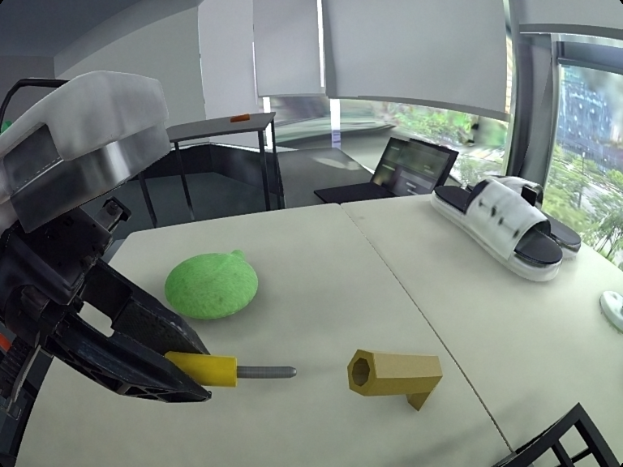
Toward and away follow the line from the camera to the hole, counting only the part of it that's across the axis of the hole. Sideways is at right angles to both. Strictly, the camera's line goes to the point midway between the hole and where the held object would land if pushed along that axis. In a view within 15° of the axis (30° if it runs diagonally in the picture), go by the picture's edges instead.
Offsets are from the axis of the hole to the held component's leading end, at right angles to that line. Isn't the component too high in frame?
No

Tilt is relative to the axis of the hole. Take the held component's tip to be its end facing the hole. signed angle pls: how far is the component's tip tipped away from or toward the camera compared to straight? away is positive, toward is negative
-12.6°

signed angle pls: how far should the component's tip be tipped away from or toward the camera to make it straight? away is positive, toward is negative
+12.6°

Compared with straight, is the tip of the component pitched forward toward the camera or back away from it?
The tip is pitched forward toward the camera.

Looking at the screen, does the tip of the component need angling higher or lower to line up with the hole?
Lower

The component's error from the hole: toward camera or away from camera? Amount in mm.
Away from camera, 3.7 mm.

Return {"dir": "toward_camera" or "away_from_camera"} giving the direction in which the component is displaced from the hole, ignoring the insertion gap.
{"dir": "away_from_camera"}
